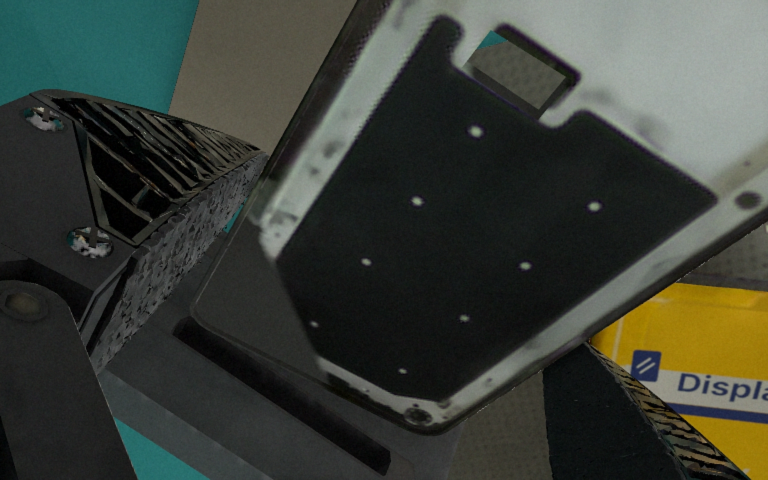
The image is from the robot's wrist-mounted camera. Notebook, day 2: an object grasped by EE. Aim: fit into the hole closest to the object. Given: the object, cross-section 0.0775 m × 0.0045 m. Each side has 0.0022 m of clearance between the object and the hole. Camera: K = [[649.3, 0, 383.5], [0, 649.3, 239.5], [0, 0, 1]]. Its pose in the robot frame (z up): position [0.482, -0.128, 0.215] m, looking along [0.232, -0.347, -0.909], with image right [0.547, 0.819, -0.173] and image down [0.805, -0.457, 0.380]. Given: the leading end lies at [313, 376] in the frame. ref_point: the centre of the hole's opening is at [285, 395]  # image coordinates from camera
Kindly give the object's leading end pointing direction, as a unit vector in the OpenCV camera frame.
[-0.48, 0.56, 0.68]
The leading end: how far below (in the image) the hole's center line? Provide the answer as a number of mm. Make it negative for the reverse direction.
8.5
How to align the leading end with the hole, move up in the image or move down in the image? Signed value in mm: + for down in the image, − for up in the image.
-8.5
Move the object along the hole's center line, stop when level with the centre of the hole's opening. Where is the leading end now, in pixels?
[271, 419]
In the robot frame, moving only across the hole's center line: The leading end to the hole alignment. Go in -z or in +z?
-z
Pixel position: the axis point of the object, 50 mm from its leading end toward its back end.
[405, 283]
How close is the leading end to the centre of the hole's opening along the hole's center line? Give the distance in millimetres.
32.8 mm
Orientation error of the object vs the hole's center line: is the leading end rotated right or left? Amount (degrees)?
Left, 0.5 degrees
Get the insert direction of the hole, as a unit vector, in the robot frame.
[0.34, -0.87, -0.34]
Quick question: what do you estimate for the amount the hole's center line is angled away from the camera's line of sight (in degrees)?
30.3 degrees
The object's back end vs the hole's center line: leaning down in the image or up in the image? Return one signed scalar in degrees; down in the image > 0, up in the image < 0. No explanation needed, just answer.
-1.2
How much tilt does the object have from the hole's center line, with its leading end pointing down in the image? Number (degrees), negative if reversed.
1.2
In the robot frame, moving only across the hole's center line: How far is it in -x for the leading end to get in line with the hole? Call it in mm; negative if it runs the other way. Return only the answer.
1.3
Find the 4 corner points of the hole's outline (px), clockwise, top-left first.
[185, 313], [394, 454], [384, 477], [169, 332]
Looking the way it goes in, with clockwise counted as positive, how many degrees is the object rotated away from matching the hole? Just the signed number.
-8.5
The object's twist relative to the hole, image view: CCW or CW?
CCW
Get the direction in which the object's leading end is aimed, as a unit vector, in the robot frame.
[0.35, -0.88, -0.32]
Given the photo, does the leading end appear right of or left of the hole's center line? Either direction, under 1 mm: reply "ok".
Left
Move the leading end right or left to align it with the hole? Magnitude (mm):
Right, 3.6 mm
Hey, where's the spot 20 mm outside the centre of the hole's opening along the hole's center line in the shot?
[309, 370]
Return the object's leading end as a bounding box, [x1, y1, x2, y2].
[195, 316, 420, 434]
